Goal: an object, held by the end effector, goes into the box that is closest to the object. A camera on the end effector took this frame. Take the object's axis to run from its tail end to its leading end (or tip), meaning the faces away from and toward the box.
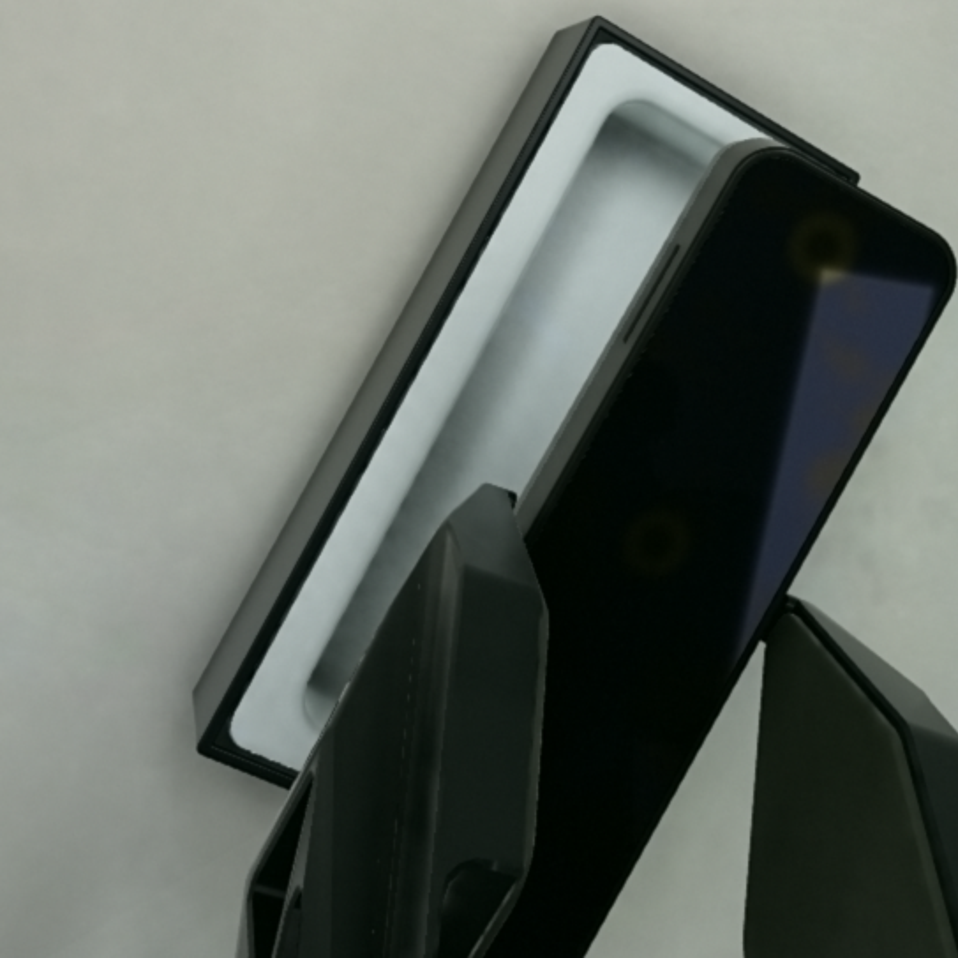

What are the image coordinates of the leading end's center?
(629, 517)
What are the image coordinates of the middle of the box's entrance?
(562, 434)
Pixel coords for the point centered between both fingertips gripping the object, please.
(641, 559)
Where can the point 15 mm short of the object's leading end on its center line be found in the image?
(653, 574)
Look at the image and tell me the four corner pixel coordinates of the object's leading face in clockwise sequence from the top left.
(726, 125), (910, 231), (533, 907), (330, 822)
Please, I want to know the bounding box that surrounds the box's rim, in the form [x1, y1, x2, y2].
[288, 88, 793, 806]
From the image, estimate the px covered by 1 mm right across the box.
7.3
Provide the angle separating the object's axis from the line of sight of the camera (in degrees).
23 degrees
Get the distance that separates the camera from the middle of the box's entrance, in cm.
19.7 cm
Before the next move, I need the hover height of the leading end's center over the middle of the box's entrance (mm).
33.9 mm
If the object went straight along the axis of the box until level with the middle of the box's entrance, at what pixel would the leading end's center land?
(549, 463)
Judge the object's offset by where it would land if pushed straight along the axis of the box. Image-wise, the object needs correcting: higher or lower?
Higher
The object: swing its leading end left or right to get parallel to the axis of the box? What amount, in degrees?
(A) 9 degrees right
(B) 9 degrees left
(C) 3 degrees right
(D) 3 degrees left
B
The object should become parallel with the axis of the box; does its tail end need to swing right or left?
Right
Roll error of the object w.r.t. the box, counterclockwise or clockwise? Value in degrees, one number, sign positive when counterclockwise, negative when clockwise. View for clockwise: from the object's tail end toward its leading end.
1
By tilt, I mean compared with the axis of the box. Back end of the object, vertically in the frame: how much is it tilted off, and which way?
9°, down
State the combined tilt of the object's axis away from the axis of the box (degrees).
13 degrees
